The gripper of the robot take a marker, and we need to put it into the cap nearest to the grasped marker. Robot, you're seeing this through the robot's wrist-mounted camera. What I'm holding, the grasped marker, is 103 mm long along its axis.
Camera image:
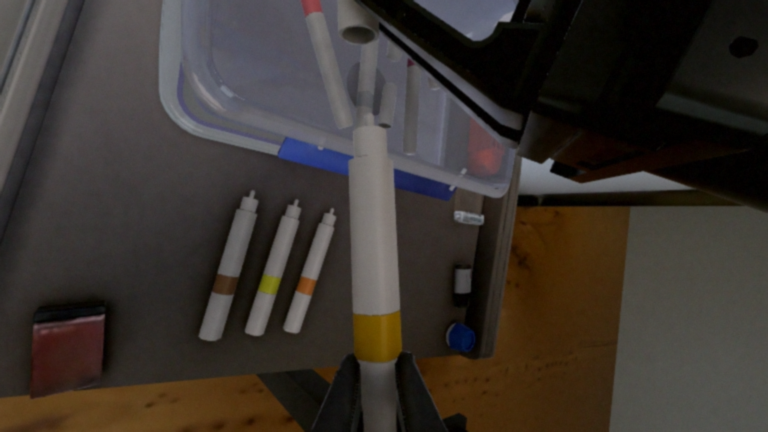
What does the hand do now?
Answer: Tilt the marker's tail end 10° away from the camera, pivoting on its leading end. Shift the marker 3.1 mm left and 9.5 mm away from the camera. Then push it straight in.

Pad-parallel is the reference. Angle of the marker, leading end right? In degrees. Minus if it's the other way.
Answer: 0

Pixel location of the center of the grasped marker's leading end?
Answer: [369, 112]

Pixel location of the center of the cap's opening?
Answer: [358, 35]

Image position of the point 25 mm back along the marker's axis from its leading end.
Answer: [372, 191]

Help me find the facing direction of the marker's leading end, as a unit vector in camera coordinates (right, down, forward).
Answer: [-0.04, -0.99, 0.12]

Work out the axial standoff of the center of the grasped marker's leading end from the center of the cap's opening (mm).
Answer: 28.3

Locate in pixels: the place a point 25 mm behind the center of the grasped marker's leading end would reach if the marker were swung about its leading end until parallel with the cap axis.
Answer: [369, 193]

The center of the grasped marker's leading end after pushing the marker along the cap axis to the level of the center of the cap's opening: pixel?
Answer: [368, 19]

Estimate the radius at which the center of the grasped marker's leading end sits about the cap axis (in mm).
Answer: 10.0
